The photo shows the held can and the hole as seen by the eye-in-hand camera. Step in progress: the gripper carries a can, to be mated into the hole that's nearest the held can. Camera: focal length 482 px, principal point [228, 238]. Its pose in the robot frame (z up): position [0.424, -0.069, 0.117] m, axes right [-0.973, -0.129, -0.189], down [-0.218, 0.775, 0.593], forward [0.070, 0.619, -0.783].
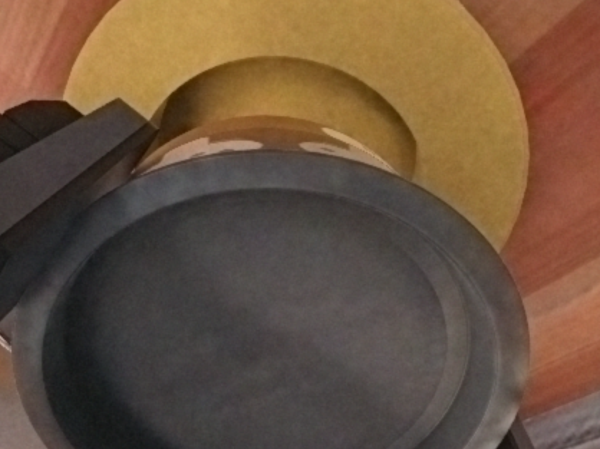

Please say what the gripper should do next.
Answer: Swing the can's back end 7 deg left and 11 deg farther from the camera, pivoting on its leading end. Then guide it straight in.

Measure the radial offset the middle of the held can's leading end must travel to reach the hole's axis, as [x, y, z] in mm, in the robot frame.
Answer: [0.7, -0.8, 0.0]

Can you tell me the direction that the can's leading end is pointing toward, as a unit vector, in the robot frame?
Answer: [0.12, 0.20, -0.97]

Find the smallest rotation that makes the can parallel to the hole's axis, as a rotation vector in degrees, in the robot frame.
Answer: [-11, 7, 0]

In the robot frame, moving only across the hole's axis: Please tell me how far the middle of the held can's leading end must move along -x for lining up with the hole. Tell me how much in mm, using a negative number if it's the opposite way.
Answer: -0.7

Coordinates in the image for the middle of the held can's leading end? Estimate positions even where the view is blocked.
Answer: [260, 276]

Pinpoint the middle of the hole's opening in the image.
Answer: [272, 203]

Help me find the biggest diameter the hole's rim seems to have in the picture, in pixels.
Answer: 292 px

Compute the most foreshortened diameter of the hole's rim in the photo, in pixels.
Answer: 248 px

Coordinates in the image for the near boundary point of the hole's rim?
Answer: [303, 58]

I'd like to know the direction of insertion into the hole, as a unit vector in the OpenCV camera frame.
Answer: [0.19, -0.59, 0.78]

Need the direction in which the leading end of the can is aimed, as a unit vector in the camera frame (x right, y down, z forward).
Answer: [0.05, -0.45, 0.89]

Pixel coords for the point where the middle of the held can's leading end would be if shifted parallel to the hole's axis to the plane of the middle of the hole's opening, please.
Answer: [275, 206]
